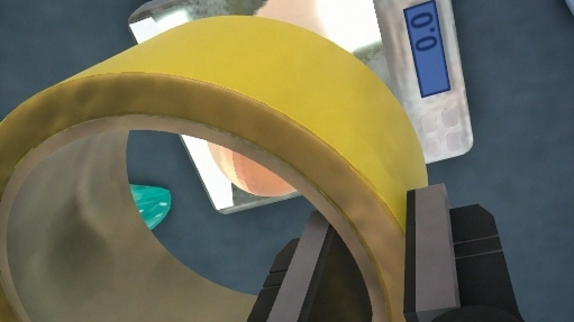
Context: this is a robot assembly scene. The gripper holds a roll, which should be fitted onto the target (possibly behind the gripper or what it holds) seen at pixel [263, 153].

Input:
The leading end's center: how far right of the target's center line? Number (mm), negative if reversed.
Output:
-1.4
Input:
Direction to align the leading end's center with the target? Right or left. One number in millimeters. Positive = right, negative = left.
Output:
1.4
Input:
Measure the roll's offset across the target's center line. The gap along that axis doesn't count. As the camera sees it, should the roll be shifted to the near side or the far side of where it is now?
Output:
the far side
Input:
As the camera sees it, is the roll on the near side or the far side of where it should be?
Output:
the near side
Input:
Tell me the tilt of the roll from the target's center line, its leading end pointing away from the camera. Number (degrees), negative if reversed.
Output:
2
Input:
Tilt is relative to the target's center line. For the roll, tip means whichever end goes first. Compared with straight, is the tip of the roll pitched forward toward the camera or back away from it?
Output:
The tip is pitched back away from the camera.
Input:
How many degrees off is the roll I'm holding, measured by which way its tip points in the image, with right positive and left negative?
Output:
10°
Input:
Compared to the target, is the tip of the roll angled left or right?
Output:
Right.
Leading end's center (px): (251, 189)
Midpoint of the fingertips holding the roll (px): (389, 257)
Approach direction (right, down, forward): [0.06, -0.51, 0.86]
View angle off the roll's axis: 34°
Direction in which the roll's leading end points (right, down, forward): [0.23, -0.43, 0.87]
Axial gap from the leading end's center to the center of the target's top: 26.2 mm
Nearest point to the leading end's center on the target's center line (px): (254, 197)
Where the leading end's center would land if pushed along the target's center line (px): (260, 146)
